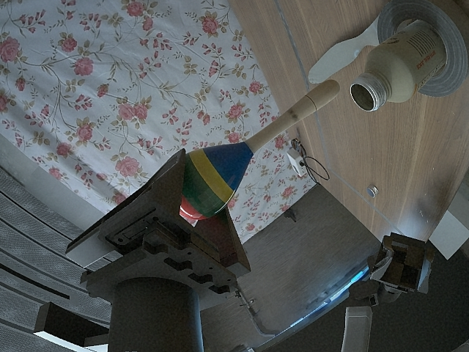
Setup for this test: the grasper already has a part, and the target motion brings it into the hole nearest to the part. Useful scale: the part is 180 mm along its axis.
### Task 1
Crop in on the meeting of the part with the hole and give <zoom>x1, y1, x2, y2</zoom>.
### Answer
<zoom>280, 20, 410, 150</zoom>
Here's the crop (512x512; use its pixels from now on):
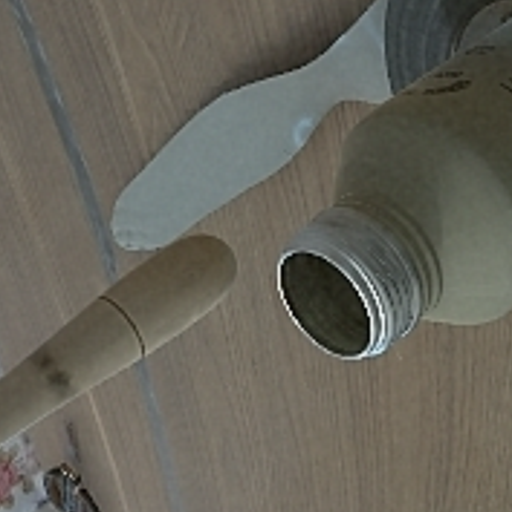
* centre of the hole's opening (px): [323, 304]
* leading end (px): [227, 250]
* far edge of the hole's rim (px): [296, 321]
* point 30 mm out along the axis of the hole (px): [245, 366]
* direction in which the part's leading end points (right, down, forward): [0.80, -0.59, -0.06]
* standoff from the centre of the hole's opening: 21.1 mm
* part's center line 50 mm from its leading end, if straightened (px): [68, 364]
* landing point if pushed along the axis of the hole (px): [285, 209]
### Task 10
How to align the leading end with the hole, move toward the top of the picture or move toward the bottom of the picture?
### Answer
down
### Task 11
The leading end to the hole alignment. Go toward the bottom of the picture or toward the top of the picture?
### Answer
down
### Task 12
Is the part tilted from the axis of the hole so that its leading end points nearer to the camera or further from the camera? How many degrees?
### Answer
nearer, 4°
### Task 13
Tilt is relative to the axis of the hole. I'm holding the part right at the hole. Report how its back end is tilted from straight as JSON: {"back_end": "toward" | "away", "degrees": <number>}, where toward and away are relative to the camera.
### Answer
{"back_end": "away", "degrees": 4}
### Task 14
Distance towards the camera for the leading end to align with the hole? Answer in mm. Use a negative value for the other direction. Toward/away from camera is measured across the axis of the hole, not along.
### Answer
-11.4
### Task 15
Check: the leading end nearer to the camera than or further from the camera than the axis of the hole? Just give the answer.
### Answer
nearer
